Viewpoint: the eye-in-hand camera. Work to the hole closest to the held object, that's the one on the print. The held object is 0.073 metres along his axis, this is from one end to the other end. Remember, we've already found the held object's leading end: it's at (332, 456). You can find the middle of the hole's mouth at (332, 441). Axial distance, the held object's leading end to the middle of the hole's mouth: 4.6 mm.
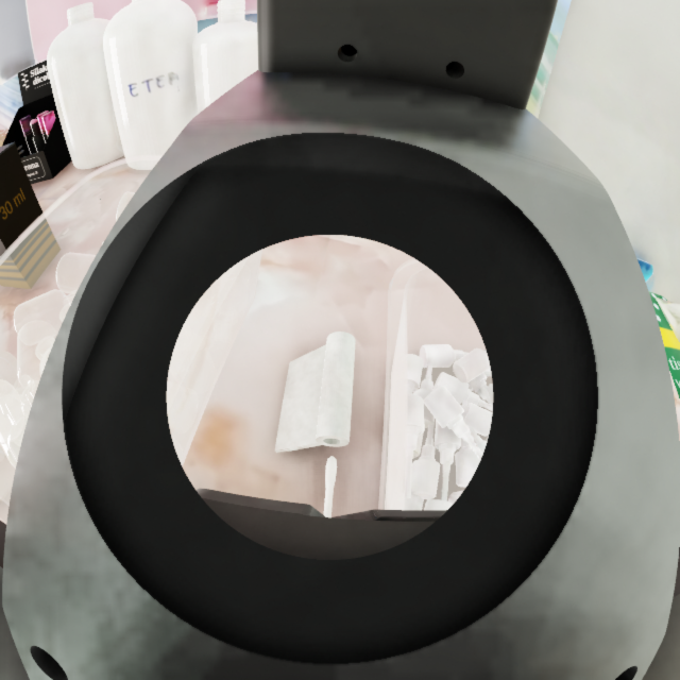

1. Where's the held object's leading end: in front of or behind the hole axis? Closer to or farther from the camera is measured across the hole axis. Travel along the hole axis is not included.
Behind
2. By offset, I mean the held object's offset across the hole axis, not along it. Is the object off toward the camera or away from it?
away
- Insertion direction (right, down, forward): [0.07, -0.80, 0.59]
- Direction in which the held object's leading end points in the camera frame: [0.07, -0.80, 0.59]
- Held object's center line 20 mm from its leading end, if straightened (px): (327, 507)
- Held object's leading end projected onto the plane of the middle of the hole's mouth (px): (333, 445)
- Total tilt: 0.3 deg
